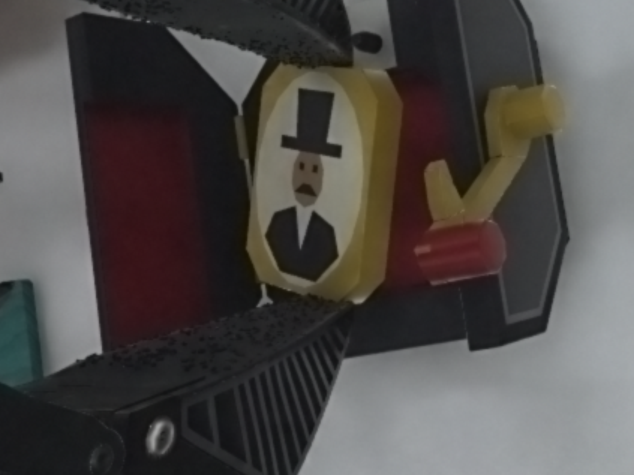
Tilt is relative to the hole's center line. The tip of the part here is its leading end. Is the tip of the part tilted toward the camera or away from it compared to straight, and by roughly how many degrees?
Toward the camera, 14°

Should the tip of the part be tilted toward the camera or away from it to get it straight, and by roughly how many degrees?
Away from the camera, 14°

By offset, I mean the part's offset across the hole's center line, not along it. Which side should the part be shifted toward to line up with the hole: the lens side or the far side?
the far side

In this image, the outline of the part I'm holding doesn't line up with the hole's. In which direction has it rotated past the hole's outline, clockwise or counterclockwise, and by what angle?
Clockwise, 19°.

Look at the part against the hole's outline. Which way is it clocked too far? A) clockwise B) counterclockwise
A

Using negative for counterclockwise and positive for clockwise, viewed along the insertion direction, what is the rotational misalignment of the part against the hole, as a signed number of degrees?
+19°

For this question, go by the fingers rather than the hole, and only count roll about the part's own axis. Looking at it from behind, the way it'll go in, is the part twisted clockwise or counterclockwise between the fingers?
clockwise

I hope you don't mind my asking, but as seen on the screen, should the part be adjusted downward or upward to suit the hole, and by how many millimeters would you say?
Downward, 1 mm
